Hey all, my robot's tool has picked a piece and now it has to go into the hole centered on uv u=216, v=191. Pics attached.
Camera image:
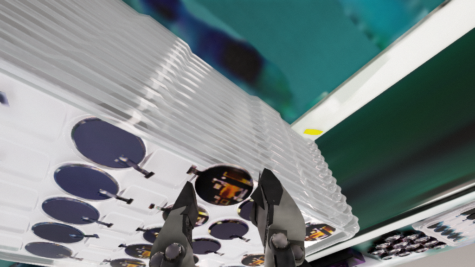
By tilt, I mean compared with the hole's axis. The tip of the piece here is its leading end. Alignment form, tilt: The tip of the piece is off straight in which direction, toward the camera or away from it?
The tip is off straight by 5° away from the camera.
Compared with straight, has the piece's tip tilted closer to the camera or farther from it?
Farther from the camera.
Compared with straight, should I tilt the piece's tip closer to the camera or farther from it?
Closer to the camera.
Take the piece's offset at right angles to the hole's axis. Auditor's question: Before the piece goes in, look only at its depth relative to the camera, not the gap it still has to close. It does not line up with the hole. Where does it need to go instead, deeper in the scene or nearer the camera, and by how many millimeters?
Deeper in the scene, 19.0 mm
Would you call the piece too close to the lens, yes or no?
Yes
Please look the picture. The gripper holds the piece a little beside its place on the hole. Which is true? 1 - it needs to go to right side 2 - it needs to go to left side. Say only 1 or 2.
2
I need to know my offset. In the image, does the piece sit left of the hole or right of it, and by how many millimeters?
Right of it, 6.1 mm
